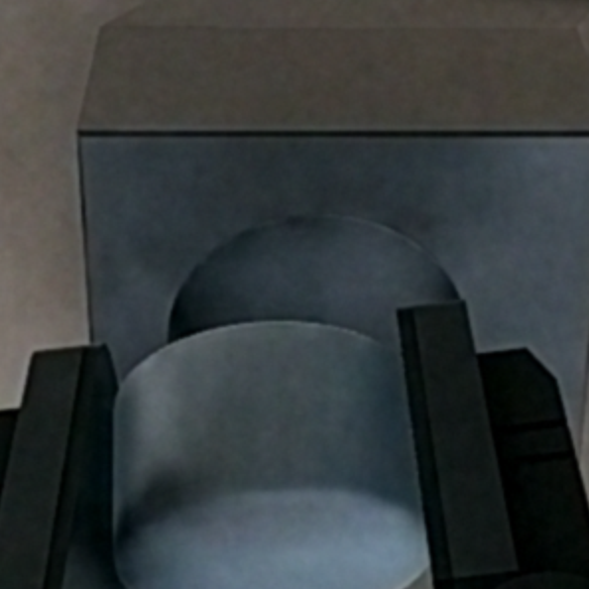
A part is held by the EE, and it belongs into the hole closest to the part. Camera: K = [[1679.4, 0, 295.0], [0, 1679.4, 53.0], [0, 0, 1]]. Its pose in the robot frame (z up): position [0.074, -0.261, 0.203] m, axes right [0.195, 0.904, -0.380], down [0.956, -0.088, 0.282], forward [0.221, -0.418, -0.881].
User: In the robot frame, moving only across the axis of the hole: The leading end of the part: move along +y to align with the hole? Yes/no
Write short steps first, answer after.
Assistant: Move right ≈ 5.4 mm, along [0.19, 0.90, -0.38]
Move to the far side ≈ 9.5 mm, along [0.95, -0.26, -0.15]
y: 5.4 × 0.9 + 9.5 × -0.26 = 2.4 mm
=> yes

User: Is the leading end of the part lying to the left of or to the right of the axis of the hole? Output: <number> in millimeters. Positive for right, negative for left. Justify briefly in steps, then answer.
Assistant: Leading end at [266, 396], hole at [317, 341]
Gap along the axis ≈ 21.8 mm
Pushed straight in, it lands at [268, 270]
Its miss has a component of 48.5 px left
Scale that way ≈ 9.07 px/mm
Offset = 48.5 / 9.07 = 5.3 mm
=> -5.3

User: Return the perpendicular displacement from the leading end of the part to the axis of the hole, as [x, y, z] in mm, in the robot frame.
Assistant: [10.1, 2.3, -3.4]

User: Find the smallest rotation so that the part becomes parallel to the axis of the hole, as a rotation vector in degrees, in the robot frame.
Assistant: [-1, -22, 8]

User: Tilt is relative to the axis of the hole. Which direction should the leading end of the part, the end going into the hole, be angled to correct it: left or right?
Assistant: right

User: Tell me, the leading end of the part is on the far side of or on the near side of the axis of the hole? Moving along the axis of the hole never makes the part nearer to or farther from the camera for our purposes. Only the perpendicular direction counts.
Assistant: near side

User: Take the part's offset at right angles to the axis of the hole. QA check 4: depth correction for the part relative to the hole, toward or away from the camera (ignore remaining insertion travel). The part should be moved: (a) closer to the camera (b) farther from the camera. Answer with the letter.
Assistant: b

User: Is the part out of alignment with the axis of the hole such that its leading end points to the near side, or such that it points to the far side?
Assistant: near side

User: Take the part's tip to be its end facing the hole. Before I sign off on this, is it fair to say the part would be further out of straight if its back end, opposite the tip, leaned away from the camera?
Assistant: Yes

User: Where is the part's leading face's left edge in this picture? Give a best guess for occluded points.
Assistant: [114, 405]

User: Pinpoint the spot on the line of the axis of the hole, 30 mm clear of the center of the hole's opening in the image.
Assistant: [322, 530]

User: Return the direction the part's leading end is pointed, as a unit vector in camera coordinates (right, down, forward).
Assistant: [-0.07, -0.76, 0.64]

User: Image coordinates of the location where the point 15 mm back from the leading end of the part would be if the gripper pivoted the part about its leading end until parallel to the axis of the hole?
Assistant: [264, 502]
